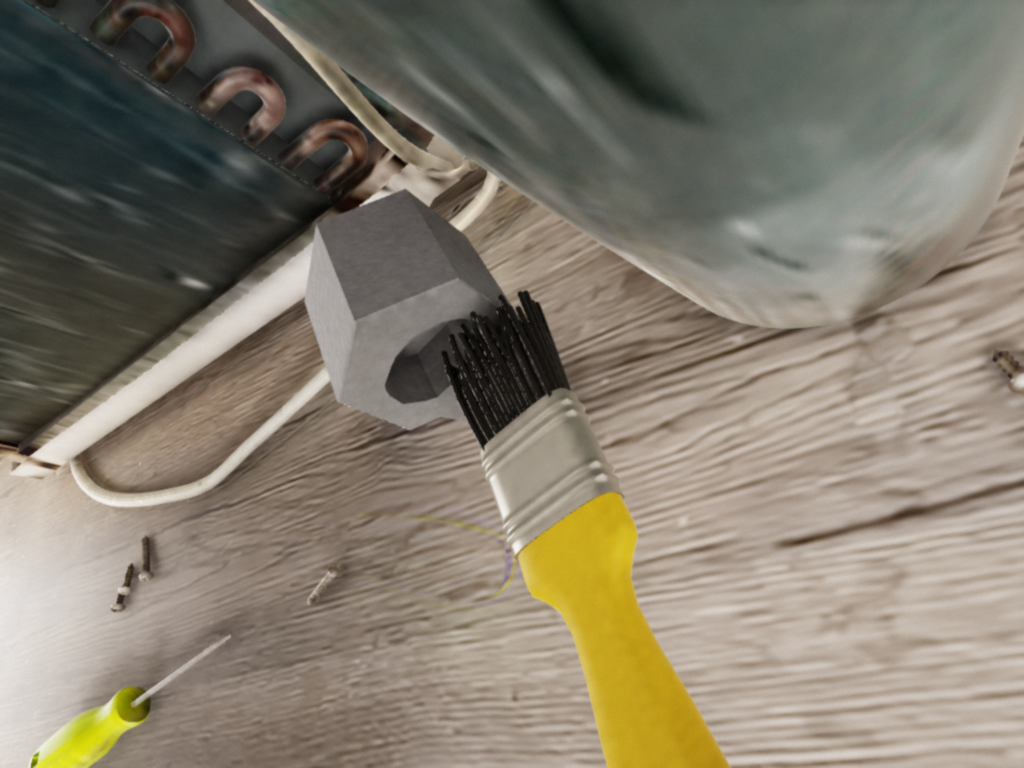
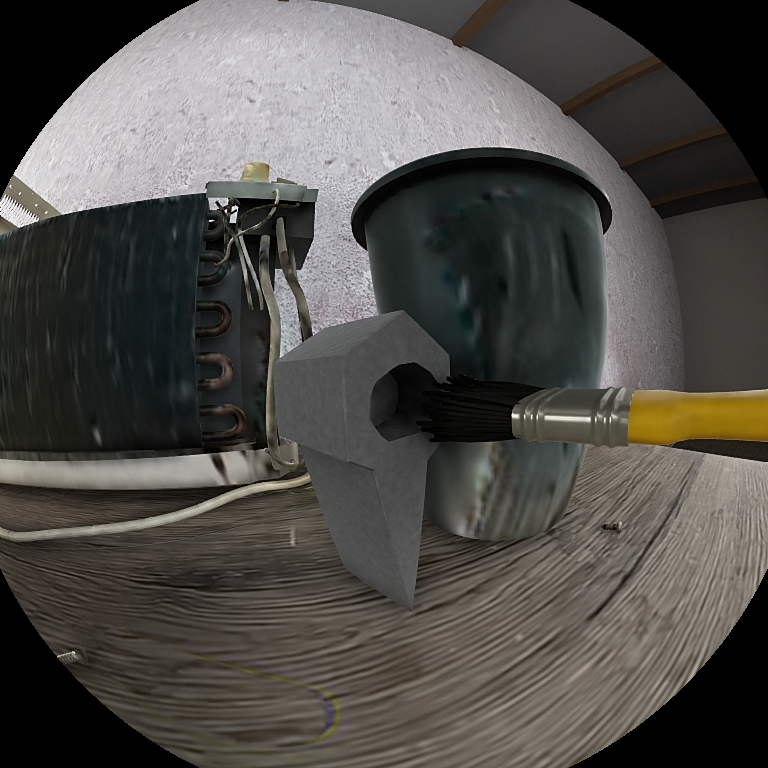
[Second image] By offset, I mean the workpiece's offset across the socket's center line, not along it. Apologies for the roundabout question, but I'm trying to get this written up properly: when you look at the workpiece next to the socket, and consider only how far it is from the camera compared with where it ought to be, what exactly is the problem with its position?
It's too far from the camera
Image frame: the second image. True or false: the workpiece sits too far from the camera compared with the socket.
True
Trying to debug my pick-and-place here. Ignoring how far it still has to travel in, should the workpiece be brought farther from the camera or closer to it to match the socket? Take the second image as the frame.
Closer
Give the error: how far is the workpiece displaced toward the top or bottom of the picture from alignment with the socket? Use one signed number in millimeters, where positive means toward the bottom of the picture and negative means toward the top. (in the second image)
+1 mm
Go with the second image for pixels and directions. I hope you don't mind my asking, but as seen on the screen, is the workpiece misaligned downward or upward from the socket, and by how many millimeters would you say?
Downward, 1 mm
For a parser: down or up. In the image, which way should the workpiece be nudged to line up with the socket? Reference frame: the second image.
up
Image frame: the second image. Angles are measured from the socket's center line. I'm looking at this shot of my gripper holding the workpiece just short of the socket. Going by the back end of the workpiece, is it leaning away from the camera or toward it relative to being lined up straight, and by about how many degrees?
Toward the camera, 6°
